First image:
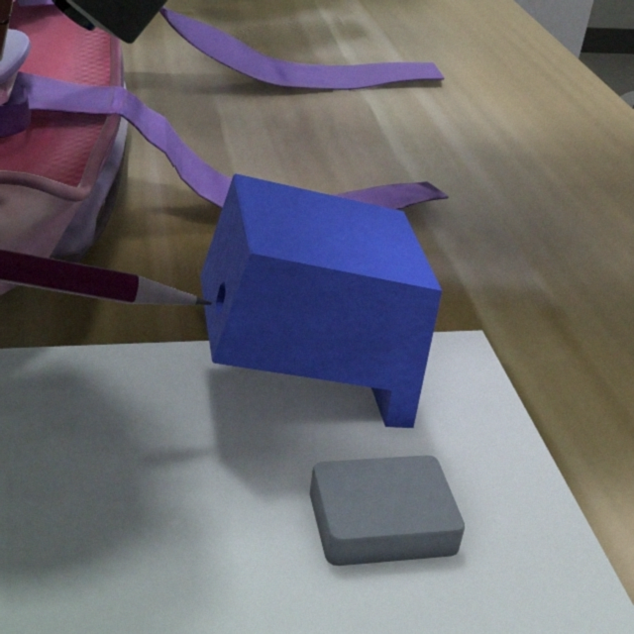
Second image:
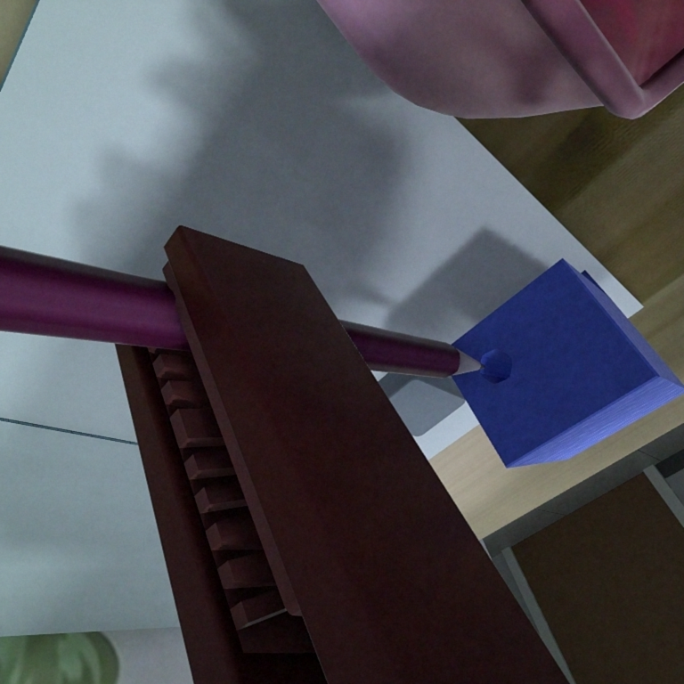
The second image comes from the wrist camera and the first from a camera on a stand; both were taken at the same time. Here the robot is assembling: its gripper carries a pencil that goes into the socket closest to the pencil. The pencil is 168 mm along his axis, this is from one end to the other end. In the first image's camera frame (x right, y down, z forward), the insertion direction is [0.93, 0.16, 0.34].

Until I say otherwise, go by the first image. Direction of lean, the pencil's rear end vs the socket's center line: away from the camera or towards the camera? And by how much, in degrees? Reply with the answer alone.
towards, 1 deg
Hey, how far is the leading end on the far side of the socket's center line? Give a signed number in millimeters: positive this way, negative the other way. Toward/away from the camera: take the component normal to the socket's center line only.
-1.2
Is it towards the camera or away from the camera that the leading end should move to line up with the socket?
away
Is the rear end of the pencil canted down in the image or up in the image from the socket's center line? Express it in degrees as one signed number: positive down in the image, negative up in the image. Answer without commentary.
0
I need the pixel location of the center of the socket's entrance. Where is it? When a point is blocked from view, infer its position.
(220, 298)
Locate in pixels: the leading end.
(211, 303)
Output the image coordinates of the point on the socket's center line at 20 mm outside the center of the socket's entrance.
(148, 285)
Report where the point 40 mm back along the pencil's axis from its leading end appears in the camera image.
(62, 276)
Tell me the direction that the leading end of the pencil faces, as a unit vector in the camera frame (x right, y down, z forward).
[0.92, 0.17, 0.36]
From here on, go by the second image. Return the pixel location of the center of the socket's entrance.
(495, 366)
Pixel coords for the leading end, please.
(483, 366)
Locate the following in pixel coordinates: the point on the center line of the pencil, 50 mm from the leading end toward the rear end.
(373, 348)
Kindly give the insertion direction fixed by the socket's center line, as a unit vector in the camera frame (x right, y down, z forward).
[0.63, 0.13, 0.77]
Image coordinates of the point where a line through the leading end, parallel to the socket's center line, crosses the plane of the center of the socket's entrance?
(487, 367)
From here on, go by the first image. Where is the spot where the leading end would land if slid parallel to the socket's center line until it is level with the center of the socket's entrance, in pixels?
(220, 305)
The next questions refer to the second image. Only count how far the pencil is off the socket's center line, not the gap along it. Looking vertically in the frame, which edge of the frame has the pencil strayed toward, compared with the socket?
The bottom edge
